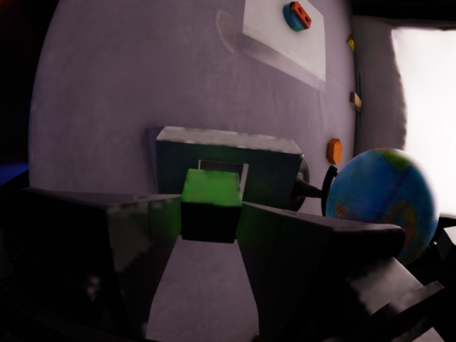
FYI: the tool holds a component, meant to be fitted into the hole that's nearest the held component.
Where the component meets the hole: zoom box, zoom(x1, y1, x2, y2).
zoom(170, 130, 300, 260)
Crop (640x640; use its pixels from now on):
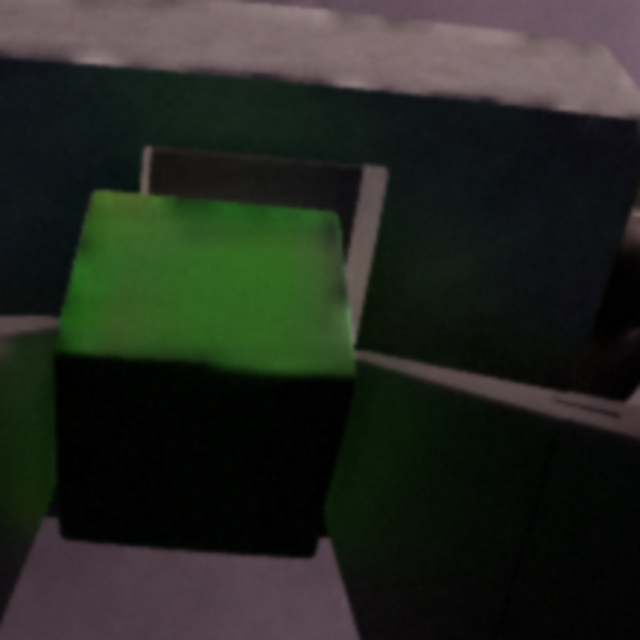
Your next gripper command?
Swing the component's back end 2.1° toward the camera, pivoting on its leading end. Shift the component 5.6 mm right and 2.3 mm toward the camera. Then guide it straight in.
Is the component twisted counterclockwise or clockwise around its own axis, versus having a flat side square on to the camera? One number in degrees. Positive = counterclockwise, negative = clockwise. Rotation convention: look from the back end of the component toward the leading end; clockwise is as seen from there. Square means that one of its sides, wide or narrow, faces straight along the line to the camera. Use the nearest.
-1.4
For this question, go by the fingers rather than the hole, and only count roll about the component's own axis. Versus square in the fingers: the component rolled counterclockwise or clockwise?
counterclockwise
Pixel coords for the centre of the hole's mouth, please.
(254, 258)
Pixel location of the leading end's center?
(206, 295)
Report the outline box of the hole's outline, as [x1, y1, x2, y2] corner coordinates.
[133, 144, 390, 357]
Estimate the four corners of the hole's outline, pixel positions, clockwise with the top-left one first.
(142, 144), (390, 167), (352, 357), (133, 340)
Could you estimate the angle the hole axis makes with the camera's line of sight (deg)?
33.8°
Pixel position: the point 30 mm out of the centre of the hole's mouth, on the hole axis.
(256, 434)
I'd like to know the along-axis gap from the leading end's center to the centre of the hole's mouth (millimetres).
4.6 mm
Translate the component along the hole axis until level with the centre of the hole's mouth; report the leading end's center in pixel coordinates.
(207, 273)
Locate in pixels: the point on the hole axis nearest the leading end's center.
(255, 281)
